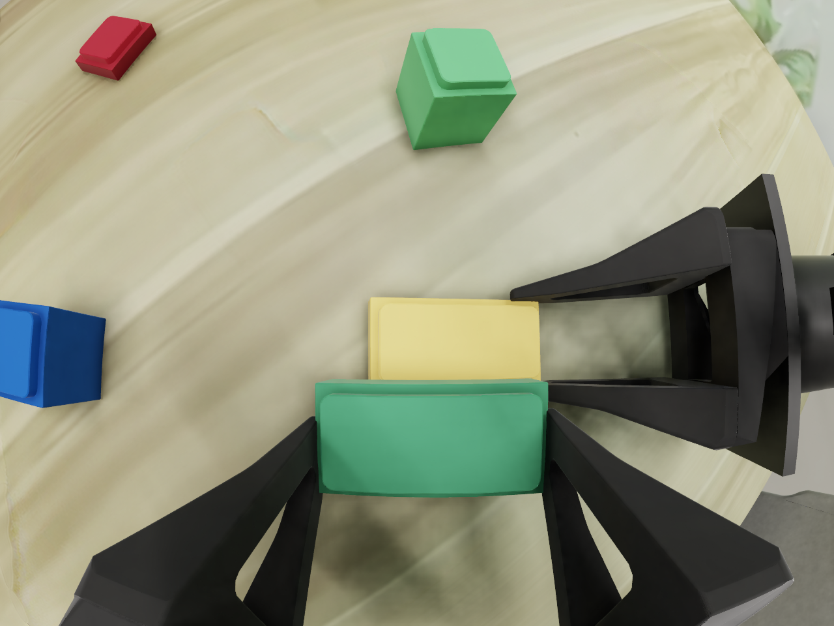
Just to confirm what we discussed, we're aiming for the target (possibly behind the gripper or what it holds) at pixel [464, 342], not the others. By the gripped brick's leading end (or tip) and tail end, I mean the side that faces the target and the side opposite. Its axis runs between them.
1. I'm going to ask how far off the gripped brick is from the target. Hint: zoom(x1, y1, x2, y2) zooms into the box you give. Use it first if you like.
zoom(150, 166, 610, 626)
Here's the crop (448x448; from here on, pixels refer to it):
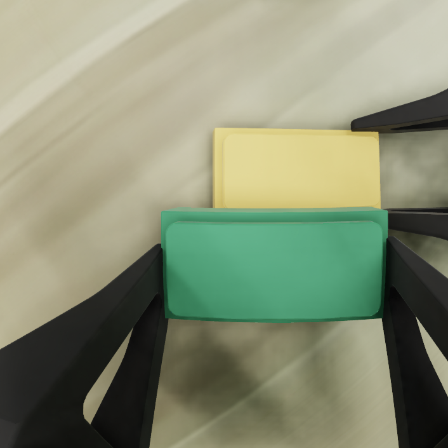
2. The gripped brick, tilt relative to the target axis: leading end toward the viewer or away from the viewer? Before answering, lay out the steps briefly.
Leading end at (274, 256)
20 mm back along its center line: (274, 270)
If it were straight, that would be at (291, 268)
The difference has a component of 15.5 px toward the viewer
At about 3.5 px/mm, that's 15.5 / 3.5 = 4.4 mm
Its tail end leans asin(4.4 / 20) = 13° that way, so its leading end points away from the viewer
So: away
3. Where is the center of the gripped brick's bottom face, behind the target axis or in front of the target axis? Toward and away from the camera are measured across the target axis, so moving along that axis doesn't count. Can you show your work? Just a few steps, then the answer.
Leading end at (274, 256), target at (306, 171)
Gap along the axis ≈ 8.4 mm
Pushed straight on, it lands at (268, 252)
Its miss has a component of 19.9 px toward the viewer
Scale that way ≈ 2.78 px/mm
Offset = 19.9 / 2.78 = 7.2 mm
So: in front
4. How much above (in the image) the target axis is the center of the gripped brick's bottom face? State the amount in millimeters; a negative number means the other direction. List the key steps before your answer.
Leading end at (274, 256), target at (306, 171)
Gap along the axis ≈ 8.4 mm
Pushed straight on, it lands at (268, 252)
Its miss has a component of 87.5 px toward the bottom of the picture
Scale that way ≈ 2.89 px/mm
Offset = 87.5 / 2.89 = 30.3 mm
So: -30.3
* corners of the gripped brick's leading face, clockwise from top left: (176, 207), (371, 206), (369, 300), (178, 300)
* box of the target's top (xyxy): [222, 132, 381, 212]
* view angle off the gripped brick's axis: 11°
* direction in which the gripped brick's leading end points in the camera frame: [0.04, 0.10, 0.99]
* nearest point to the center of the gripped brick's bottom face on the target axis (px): (314, 170)
